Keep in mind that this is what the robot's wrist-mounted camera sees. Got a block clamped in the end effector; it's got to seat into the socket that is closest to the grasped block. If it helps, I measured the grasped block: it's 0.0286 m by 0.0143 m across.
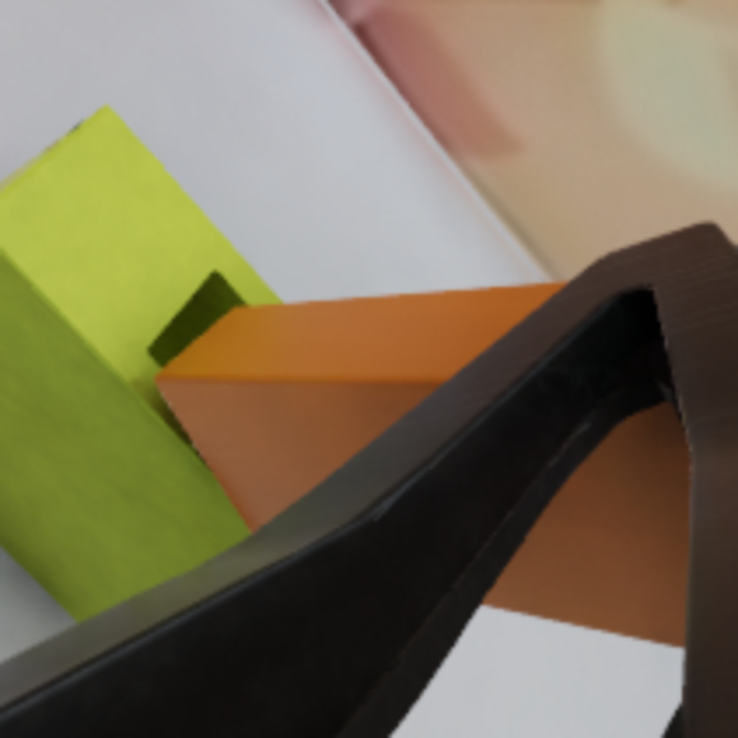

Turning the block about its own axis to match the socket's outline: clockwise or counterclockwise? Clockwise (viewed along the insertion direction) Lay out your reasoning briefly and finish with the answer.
Across its leading end, its midline runs from (193, 340) to (305, 518)
Matched to the socket, that would run from (184, 349) to (314, 508)
So it's rolled about 7° clockwise
Answer: counterclockwise
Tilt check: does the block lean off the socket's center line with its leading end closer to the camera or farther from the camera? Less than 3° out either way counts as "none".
farther
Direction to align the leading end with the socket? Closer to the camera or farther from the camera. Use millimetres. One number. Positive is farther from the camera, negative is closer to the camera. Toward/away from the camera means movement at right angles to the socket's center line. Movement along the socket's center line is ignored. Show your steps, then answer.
Leading end at (250, 431), socket at (255, 389)
Gap along the axis ≈ 4.9 mm
Pushed straight in, it lands at (228, 439)
Its miss has a component of 41.6 px closer to the camera
Scale that way ≈ 6.25 px/mm
Offset = 41.6 / 6.25 = 6.7 mm
Answer: +6.7
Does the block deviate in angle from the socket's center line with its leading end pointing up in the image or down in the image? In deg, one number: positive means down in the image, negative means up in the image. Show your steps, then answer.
Leading end at (250, 431)
50 mm back along its center line: (527, 450)
If it were straight, that would be at (543, 319)
The difference has a component of 111.7 px down in the image
At about 10.46 px/mm, that's 111.7 / 10.46 = 10.7 mm
Its rear end leans asin(10.7 / 50) = 12° that way, so its leading end points up in the image
Answer: -12
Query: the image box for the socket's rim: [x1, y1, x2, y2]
[145, 267, 353, 516]
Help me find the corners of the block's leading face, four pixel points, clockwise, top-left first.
(149, 378), (235, 304), (341, 478), (267, 561)
